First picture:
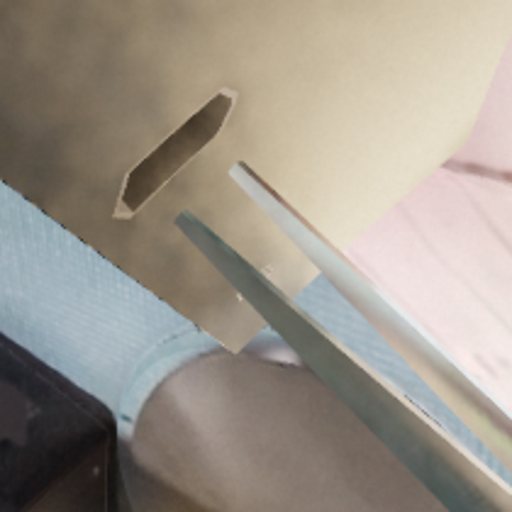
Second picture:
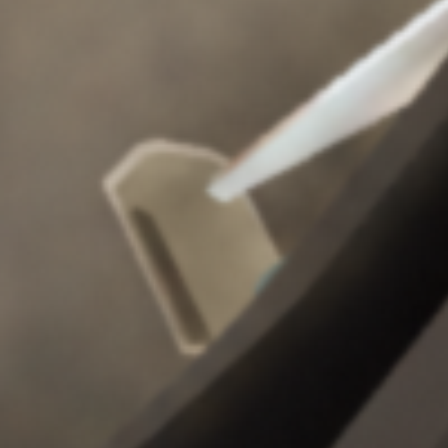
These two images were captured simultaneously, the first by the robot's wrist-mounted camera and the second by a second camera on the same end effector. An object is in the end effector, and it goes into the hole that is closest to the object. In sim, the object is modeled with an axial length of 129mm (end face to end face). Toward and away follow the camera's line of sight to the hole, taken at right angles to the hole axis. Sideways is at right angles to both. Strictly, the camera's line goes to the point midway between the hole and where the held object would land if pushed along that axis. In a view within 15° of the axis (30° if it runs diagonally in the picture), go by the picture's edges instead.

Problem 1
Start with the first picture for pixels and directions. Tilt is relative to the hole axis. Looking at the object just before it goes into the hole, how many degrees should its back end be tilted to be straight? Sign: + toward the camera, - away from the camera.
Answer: +3°
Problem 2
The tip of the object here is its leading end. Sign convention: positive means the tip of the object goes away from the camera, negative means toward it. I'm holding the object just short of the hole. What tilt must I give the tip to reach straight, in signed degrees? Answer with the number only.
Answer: 3
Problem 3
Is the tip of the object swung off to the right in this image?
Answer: No.
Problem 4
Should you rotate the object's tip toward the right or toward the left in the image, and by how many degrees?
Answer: Toward the right, 2°
